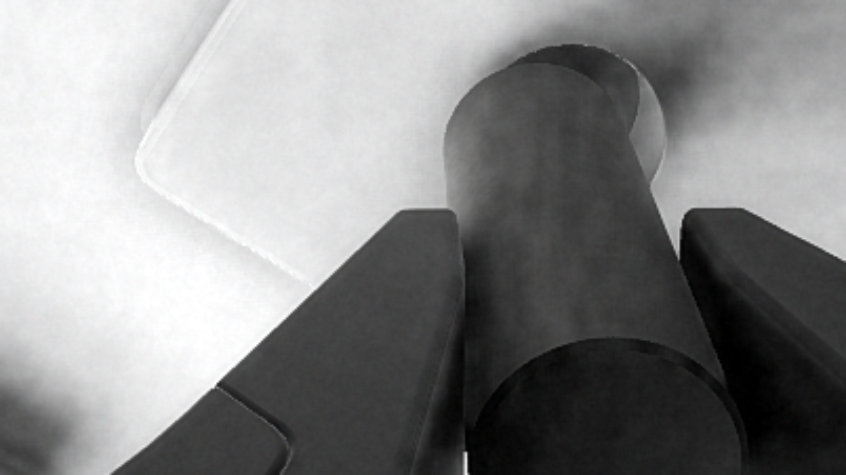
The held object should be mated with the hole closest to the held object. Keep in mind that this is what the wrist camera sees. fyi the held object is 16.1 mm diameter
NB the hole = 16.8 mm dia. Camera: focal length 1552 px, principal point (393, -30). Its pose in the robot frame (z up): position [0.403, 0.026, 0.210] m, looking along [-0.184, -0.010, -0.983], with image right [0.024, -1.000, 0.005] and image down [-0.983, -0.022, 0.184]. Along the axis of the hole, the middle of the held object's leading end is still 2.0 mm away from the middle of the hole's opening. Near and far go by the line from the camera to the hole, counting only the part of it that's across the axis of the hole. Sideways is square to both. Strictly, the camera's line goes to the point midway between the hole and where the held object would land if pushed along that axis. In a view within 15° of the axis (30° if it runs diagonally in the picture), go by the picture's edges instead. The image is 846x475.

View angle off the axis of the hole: 18°
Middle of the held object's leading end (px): (534, 148)
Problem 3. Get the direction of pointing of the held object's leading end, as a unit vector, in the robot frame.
[0.08, -0.01, -1.00]
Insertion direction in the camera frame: [-0.01, -0.18, 0.98]
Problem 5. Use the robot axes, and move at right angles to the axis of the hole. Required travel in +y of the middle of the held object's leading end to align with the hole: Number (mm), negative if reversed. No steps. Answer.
-3.3
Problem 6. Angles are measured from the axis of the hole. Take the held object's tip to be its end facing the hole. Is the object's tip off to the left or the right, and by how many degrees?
The right, 2°
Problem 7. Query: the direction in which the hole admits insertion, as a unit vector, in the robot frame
[0.00, 0.00, -1.00]
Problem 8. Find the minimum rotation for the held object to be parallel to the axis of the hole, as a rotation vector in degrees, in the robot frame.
[0, 5, 0]
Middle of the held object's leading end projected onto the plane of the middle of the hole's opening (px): (532, 141)
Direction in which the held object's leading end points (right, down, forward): [0.00, -0.26, 0.97]
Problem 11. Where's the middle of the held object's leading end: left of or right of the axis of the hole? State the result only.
Left
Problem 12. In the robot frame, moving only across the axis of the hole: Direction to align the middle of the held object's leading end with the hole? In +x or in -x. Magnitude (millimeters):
+x, 0.5 mm
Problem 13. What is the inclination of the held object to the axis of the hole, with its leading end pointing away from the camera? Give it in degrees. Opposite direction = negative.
-4
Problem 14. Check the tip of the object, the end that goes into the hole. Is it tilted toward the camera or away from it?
Toward the camera
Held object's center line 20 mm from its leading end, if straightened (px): (559, 227)
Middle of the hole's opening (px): (569, 137)
